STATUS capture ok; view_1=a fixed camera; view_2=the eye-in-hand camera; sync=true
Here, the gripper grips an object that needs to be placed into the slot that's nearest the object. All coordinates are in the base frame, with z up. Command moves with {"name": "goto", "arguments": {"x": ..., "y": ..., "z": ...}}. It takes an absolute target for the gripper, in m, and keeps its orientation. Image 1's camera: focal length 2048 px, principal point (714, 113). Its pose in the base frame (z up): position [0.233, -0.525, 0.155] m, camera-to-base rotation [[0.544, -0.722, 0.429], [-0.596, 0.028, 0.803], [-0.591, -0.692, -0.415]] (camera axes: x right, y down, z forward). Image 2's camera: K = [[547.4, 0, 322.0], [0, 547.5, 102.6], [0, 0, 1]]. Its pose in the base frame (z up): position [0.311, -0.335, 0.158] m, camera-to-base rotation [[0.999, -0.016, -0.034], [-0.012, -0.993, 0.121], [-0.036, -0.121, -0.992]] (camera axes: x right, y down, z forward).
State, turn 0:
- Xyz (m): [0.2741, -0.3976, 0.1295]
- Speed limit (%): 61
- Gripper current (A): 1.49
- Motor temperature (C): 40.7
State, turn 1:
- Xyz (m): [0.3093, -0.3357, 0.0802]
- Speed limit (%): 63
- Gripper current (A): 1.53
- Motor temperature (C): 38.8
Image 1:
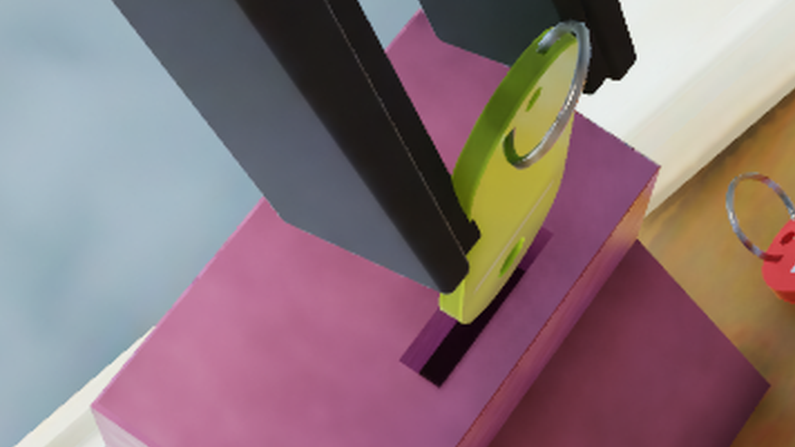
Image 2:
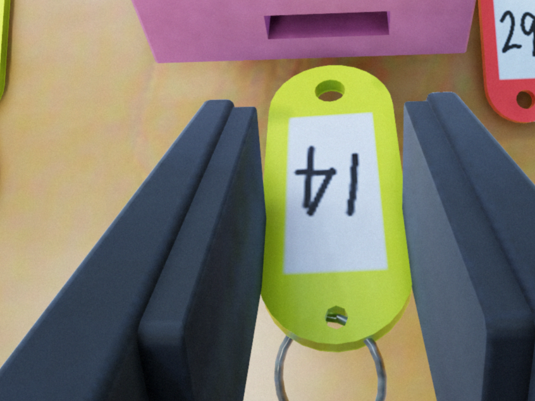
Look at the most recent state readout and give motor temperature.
38.8 C
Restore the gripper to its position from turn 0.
{"name": "goto", "arguments": {"x": 0.2741, "y": -0.3976, "z": 0.1295}}
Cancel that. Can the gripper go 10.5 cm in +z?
{"name": "goto", "arguments": {"x": 0.3093, "y": -0.3357, "z": 0.1852}}
